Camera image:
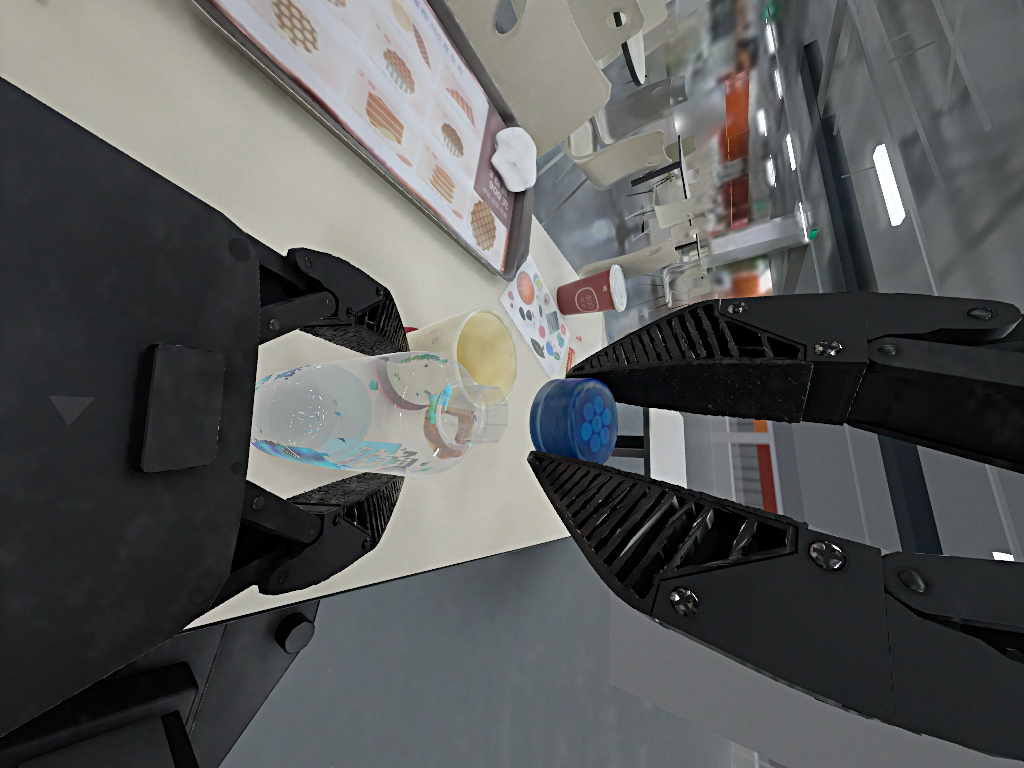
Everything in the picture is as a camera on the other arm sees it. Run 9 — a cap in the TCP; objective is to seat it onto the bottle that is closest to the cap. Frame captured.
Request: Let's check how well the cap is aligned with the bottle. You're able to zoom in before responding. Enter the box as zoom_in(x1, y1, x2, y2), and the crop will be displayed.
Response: zoom_in(430, 320, 620, 510)
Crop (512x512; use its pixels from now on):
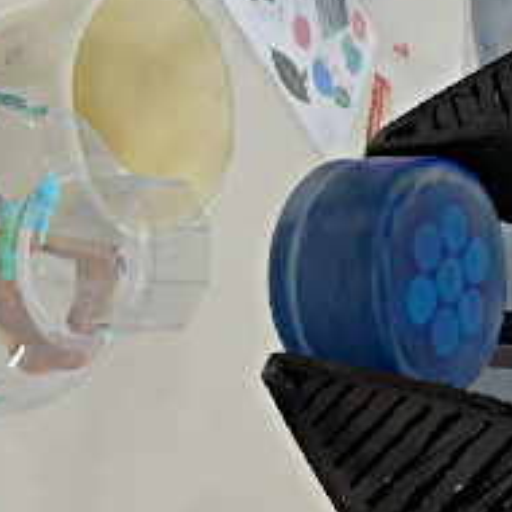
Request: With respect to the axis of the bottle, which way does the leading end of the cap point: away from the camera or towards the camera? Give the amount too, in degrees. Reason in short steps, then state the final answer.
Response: If it were straight, the cap would be seen about 63° from end-on
It's seen about 51° from end-on
Its rear end leans 63 - 51 = 12° towards the camera, so its leading end points away from the camera
So: 12° away
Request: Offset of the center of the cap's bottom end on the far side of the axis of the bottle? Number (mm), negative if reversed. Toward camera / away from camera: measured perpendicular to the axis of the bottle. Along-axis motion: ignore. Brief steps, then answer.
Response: Leading end at (344, 272), bottle at (165, 254)
Gap along the axis ≈ 29.1 mm
Pushed straight on, it lands at (178, 269)
Its miss has a component of 12.7 px away from the camera
Scale that way ≈ 4.01 px/mm
Offset = 12.7 / 4.01 = 3.2 mm
So: +3.2
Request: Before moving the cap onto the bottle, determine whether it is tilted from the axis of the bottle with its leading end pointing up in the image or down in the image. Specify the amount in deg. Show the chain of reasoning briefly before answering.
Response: Leading end at (344, 272)
10 mm back along its center line: (405, 276)
If it were straight, that would be at (414, 273)
The difference has a component of 2.7 px down in the image
At about 7.78 px/mm, that's 2.7 / 7.78 = 0.3 mm
Its rear end leans asin(0.3 / 10) = 2° that way, so its leading end points up in the image
So: 2° up
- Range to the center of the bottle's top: 13.1 cm
